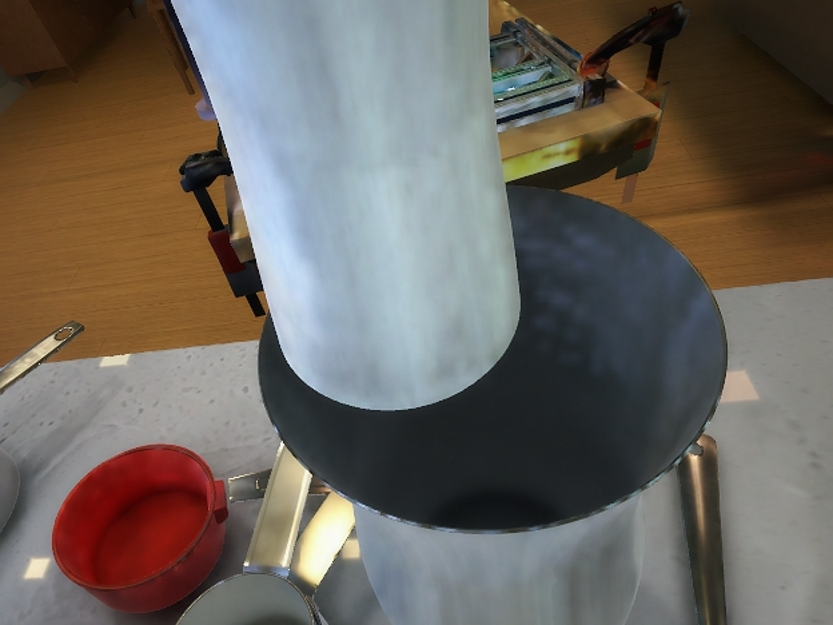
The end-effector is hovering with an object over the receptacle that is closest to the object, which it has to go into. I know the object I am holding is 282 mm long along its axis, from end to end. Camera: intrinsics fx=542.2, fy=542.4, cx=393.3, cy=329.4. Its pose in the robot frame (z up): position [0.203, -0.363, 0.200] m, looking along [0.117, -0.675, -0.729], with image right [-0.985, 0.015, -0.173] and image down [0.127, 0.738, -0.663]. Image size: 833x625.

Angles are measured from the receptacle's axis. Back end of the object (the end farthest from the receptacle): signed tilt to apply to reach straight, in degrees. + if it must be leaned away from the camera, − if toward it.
6°

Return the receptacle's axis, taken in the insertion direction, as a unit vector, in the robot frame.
[0.00, 0.00, -1.00]

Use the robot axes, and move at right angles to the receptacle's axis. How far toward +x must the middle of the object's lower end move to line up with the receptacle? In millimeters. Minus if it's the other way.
-12.9

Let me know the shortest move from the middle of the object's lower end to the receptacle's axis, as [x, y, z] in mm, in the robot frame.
[-12.9, 0.0, 0.0]

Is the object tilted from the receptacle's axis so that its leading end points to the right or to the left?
left

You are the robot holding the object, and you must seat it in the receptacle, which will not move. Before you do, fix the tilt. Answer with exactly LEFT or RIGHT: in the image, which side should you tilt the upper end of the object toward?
LEFT

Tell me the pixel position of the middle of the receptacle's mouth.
(472, 314)

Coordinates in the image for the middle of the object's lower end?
(397, 309)

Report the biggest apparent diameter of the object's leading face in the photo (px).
237

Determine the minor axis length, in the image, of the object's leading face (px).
184

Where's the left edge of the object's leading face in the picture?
(282, 326)

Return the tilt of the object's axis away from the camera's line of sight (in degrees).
39

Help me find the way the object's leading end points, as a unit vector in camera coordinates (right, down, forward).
[0.13, 0.59, 0.79]

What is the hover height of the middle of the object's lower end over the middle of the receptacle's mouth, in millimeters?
3.8

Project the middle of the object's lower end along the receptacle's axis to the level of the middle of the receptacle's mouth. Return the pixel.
(401, 323)

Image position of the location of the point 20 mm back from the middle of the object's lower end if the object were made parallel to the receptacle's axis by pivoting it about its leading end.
(375, 217)
